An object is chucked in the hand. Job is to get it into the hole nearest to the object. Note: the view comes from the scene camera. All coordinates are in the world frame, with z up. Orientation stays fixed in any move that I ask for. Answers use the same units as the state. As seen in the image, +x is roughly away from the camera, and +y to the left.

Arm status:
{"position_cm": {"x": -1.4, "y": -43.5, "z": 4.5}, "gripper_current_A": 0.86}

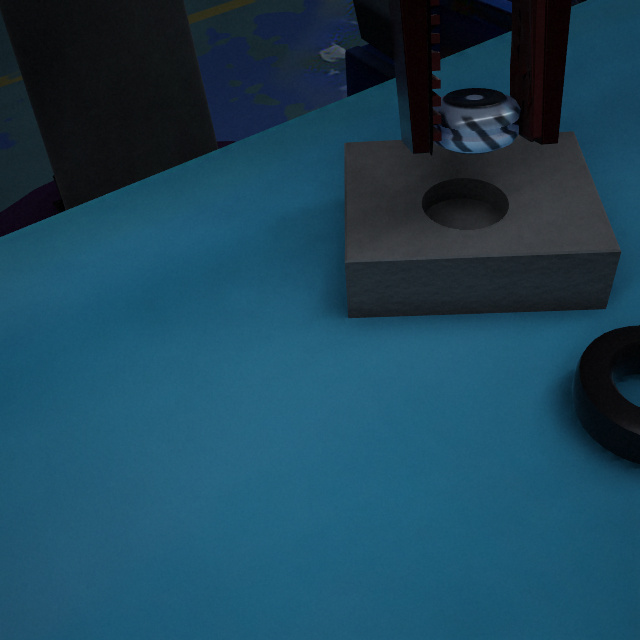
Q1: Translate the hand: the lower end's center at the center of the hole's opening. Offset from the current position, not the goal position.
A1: {"x": 0.3, "y": 0.0, "z": -2.1}
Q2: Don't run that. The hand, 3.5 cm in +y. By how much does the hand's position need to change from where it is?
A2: {"x": 0.0, "y": 3.5, "z": 0.0}
